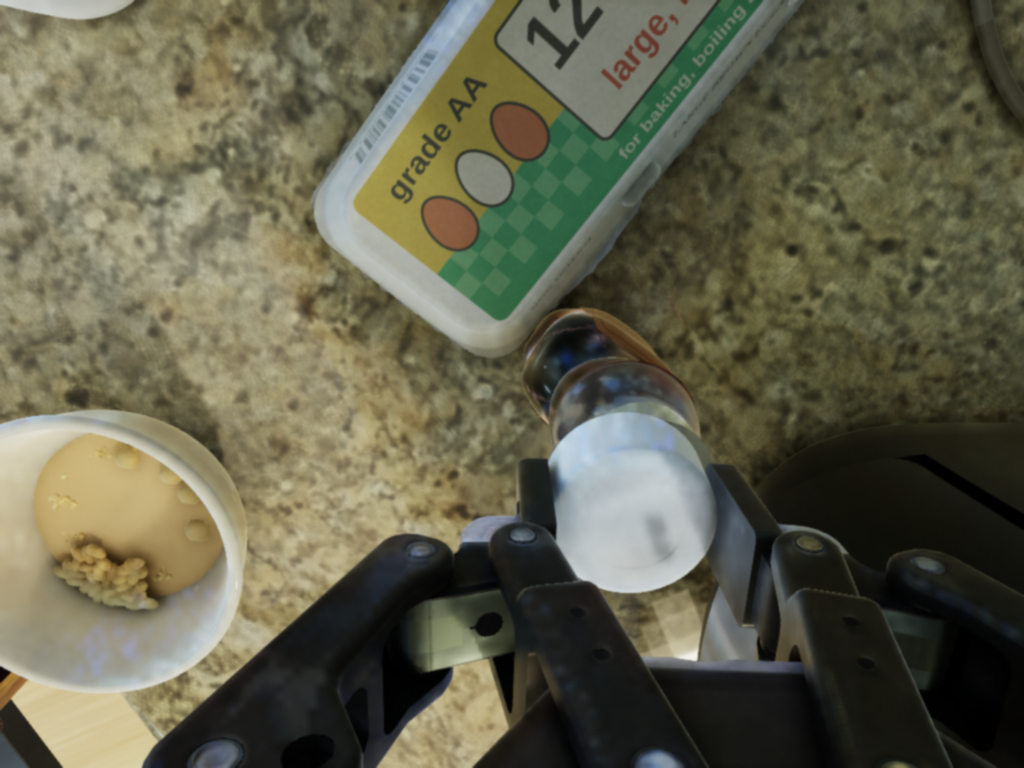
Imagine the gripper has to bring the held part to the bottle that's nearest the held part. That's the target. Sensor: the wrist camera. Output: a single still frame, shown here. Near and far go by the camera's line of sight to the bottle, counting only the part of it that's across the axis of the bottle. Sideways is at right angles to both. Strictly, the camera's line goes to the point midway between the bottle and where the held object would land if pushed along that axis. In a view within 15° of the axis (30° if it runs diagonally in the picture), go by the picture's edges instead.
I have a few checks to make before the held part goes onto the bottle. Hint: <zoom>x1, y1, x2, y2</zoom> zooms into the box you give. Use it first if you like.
<zoom>460, 290, 810, 640</zoom>
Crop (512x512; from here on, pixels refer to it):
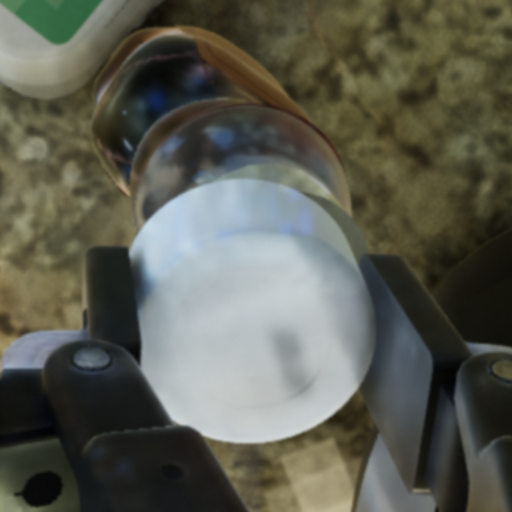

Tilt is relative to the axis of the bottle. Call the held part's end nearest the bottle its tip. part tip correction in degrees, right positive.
-4

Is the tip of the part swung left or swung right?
It's swung right.

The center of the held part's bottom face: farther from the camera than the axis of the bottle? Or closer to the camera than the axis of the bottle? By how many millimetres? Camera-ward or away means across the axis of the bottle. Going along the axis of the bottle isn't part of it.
10.4 mm closer

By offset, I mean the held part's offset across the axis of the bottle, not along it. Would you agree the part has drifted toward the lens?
Yes
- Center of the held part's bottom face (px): [237, 286]
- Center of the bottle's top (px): [280, 276]
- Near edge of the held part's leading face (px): [186, 190]
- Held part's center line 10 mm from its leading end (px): [245, 314]
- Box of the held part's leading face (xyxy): [121, 178, 355, 387]
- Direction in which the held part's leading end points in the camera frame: [0.03, -0.31, 0.95]
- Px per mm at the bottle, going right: 5.2
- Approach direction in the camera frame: [-0.04, -0.29, 0.96]
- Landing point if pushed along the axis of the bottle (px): [221, 251]
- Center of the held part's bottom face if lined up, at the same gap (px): [301, 313]
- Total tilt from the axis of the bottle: 5°
